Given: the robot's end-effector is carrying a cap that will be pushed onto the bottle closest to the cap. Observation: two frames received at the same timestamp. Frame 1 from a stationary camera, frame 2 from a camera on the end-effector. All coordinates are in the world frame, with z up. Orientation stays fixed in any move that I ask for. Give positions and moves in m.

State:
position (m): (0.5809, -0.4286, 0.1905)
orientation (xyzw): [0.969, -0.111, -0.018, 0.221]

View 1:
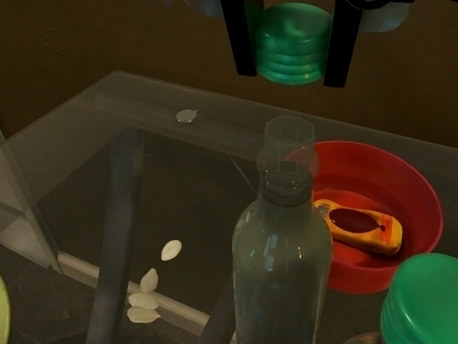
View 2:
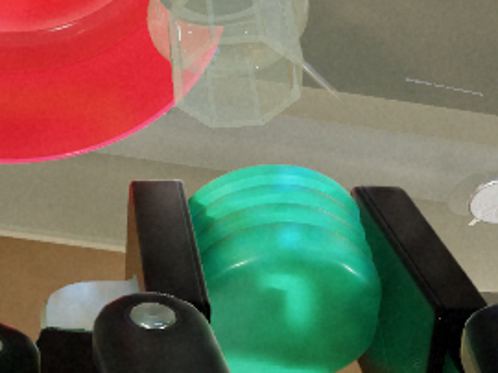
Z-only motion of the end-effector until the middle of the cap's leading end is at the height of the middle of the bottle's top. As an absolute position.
(0.5809, -0.4286, 0.1631)
